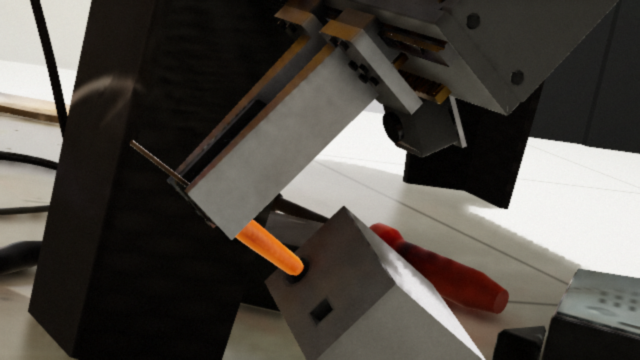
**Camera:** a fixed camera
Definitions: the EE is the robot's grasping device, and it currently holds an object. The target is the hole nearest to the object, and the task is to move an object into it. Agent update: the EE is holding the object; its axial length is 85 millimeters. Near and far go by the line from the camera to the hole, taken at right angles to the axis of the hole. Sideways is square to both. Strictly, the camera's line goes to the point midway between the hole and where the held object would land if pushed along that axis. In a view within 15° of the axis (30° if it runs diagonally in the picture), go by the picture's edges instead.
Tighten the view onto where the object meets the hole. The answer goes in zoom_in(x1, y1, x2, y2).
zoom_in(230, 210, 350, 330)
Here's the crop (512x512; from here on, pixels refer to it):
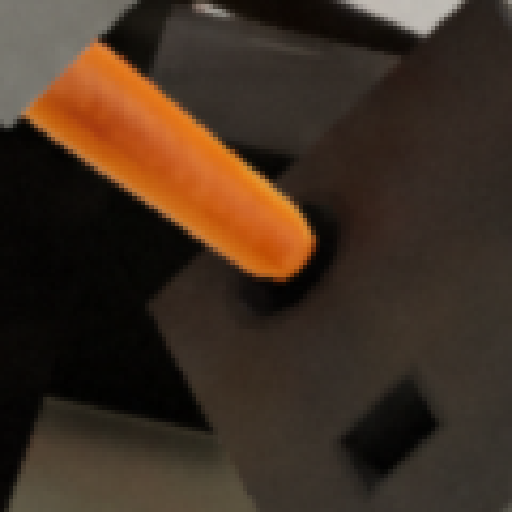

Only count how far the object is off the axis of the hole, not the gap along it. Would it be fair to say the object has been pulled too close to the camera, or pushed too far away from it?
pulled

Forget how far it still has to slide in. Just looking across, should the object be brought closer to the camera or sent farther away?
farther away

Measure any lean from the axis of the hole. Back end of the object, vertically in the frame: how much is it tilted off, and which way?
2°, down

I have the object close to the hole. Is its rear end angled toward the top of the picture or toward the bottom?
Bottom

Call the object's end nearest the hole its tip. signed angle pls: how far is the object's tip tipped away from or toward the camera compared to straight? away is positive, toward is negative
-4°

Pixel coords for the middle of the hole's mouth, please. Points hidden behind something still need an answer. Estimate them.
(288, 259)

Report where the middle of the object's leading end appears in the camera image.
(293, 255)

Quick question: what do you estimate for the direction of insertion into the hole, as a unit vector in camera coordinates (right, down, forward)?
[0.63, 0.56, 0.53]

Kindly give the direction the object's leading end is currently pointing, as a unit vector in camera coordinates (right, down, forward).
[0.69, 0.55, 0.47]

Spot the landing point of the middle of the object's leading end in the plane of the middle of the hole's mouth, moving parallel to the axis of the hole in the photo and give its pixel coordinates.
(311, 270)
